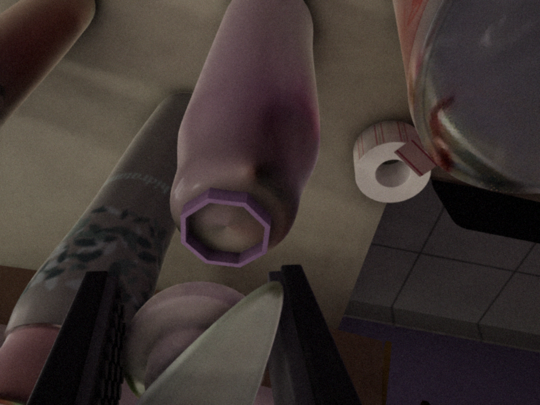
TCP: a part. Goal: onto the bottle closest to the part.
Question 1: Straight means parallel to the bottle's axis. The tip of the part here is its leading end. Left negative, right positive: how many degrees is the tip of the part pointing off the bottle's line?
-4°

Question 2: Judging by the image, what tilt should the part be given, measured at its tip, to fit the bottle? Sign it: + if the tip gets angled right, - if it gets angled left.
4°

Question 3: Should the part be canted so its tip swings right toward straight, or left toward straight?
Right

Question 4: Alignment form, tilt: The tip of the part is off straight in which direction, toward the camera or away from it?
The tip is off straight by 24° away from the camera.

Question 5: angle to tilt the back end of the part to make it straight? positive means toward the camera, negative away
-24°
